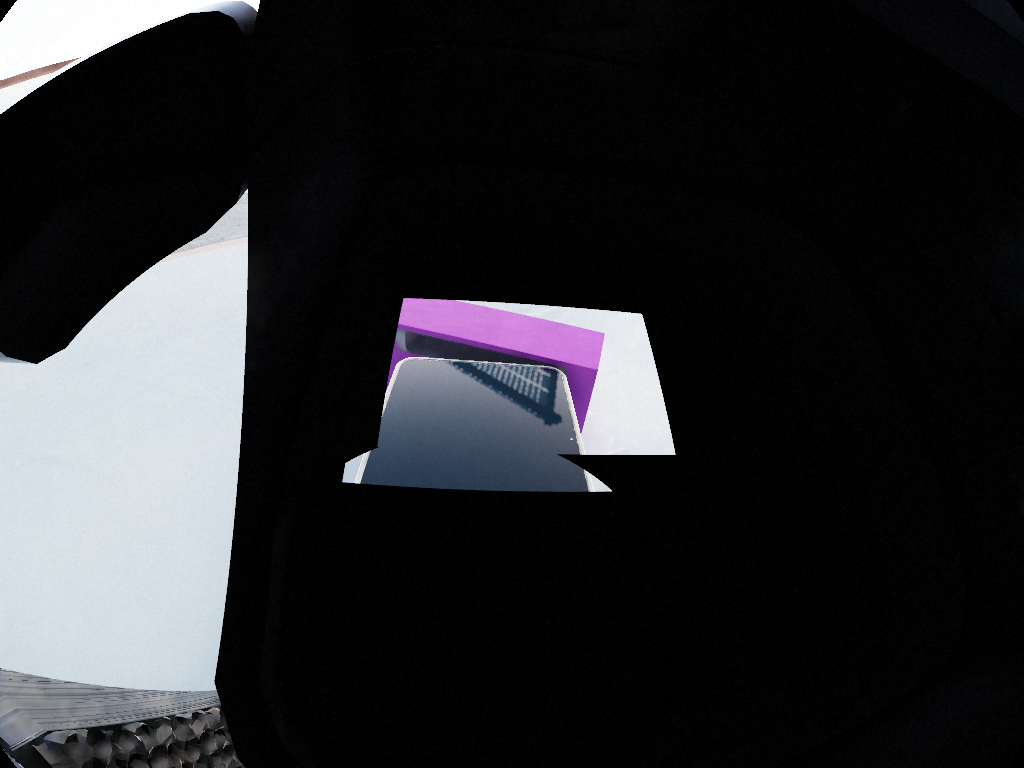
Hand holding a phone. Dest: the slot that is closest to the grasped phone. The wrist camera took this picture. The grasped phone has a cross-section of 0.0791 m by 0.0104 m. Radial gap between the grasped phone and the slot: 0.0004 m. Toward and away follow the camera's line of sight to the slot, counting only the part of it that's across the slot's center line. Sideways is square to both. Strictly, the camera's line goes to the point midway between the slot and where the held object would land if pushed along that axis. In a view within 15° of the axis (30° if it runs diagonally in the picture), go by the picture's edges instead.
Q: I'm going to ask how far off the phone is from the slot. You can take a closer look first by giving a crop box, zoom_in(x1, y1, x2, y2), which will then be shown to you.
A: zoom_in(320, 250, 640, 570)
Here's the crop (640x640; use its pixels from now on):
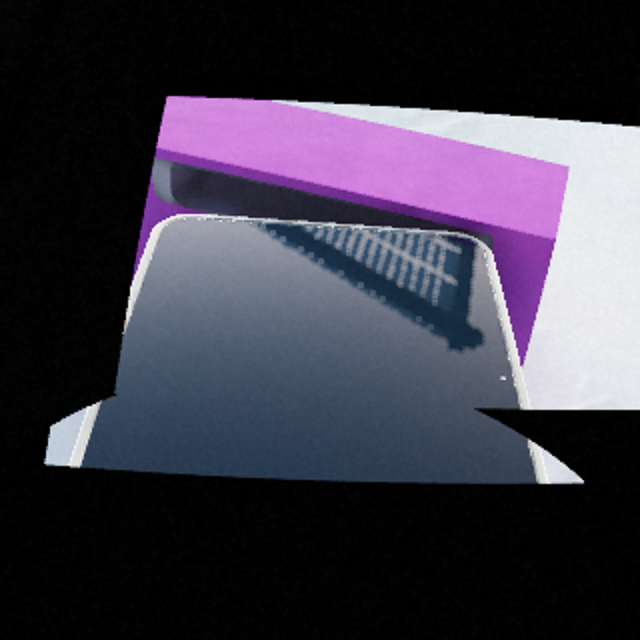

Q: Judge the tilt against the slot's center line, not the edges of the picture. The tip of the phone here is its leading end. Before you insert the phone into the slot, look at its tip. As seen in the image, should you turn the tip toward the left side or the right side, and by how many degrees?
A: The right side, 16 degrees

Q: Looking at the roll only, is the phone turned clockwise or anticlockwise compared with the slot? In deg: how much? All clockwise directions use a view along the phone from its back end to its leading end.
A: 1° anticlockwise
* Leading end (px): (322, 238)
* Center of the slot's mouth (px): (312, 216)
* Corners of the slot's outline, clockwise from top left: (170, 163), (473, 233), (465, 273), (170, 201)
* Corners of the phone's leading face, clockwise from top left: (175, 210), (472, 231), (466, 265), (176, 246)
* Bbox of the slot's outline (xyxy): [170, 163, 473, 273]
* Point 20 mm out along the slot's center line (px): (284, 254)
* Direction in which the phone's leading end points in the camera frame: [-0.03, -0.54, 0.84]
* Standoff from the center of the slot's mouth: 1.0 cm
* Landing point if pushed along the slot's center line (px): (335, 220)
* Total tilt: 17°
